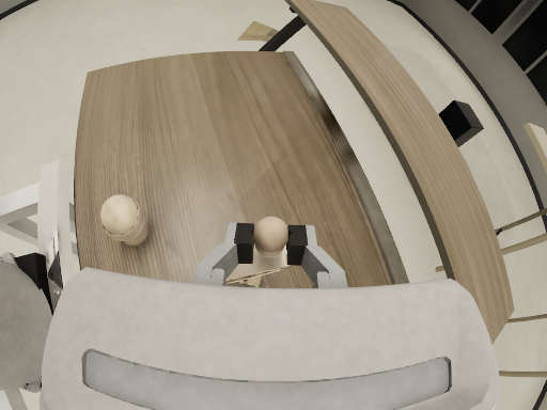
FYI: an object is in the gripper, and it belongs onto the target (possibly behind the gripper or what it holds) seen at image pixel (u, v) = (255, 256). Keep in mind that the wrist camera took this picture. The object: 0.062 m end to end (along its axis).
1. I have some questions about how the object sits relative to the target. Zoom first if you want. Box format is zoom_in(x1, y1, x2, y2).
zoom_in(180, 160, 320, 300)
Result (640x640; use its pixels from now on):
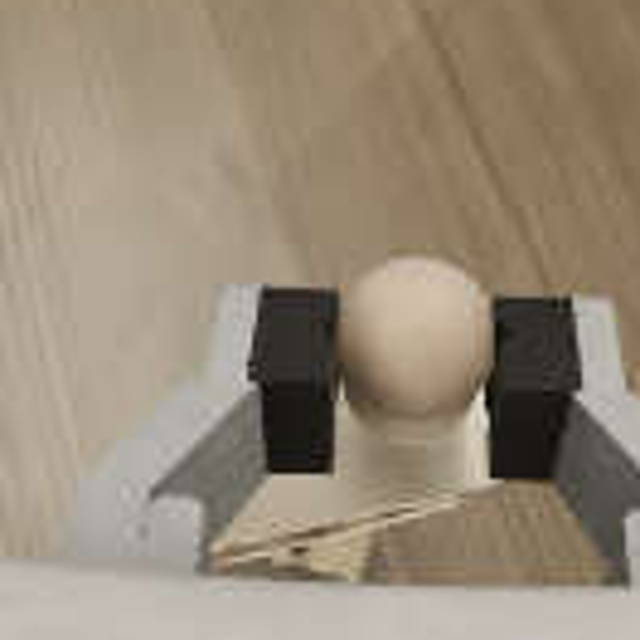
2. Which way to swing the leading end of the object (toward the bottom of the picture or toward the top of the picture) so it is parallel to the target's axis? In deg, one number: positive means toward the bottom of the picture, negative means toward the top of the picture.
+9
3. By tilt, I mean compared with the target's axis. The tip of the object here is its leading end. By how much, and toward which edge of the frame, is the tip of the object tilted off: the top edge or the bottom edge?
9° toward the top edge
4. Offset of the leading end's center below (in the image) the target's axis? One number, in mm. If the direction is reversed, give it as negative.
-8.2
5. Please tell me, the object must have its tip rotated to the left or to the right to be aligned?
To the left.
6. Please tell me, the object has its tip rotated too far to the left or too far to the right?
Too far to the right.
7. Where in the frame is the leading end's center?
[409, 376]
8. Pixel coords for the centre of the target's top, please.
[342, 439]
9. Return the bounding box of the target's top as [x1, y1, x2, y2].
[166, 335, 512, 550]
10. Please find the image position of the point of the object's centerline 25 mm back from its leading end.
[421, 365]
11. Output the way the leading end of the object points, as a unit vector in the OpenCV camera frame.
[-0.09, 0.22, 0.97]
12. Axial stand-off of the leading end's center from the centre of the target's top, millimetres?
Can't tell exactly when looking along the axis: about 6 to 28 mm. A side view would help.
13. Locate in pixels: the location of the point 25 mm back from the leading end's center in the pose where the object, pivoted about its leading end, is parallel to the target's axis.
[446, 341]
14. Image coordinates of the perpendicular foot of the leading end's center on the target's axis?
[363, 420]
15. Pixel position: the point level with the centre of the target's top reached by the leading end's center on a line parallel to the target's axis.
[384, 399]
